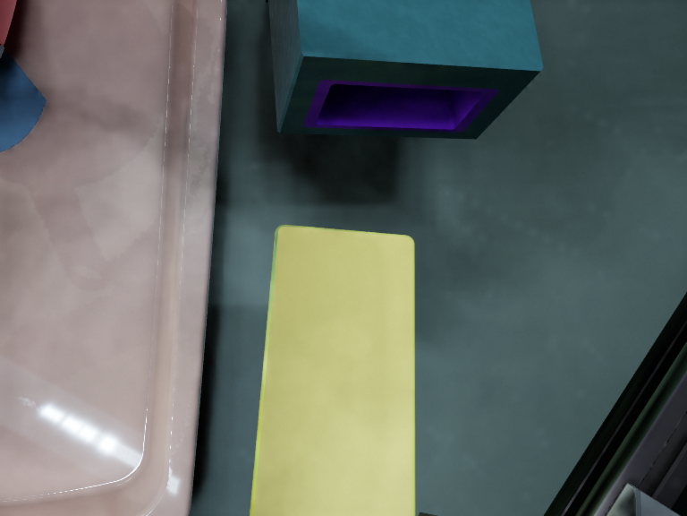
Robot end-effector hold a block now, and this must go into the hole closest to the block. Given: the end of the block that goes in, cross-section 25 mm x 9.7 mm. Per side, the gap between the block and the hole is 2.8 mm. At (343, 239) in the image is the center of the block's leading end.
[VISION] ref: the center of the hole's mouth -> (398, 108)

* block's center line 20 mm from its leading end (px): (338, 345)
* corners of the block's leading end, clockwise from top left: (275, 222), (415, 234), (404, 255), (274, 244)
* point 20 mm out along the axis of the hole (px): (410, 203)
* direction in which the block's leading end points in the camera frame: [0.04, -0.92, 0.38]
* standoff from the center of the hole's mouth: 26.1 mm
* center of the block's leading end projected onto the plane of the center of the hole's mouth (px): (331, 112)
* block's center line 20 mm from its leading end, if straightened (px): (353, 348)

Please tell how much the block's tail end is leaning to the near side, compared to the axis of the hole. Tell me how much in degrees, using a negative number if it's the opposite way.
7

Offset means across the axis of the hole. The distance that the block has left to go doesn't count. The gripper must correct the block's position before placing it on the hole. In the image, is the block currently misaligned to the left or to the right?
To the left

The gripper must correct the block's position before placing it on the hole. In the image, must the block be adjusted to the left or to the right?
To the right

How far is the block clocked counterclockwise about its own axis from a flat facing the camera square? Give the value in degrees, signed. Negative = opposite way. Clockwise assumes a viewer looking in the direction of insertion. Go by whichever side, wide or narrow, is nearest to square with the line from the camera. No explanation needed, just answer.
-6

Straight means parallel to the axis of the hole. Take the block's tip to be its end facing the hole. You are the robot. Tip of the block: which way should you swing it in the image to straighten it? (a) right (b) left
b

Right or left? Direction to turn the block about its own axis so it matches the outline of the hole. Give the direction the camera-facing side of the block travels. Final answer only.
right

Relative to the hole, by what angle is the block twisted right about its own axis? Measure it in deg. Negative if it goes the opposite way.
-7

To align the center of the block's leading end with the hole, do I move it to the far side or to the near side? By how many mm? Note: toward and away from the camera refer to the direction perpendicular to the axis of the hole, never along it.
1.7 mm to the far side

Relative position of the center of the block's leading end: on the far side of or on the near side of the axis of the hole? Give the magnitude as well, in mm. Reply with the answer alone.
1.7 mm to the near side
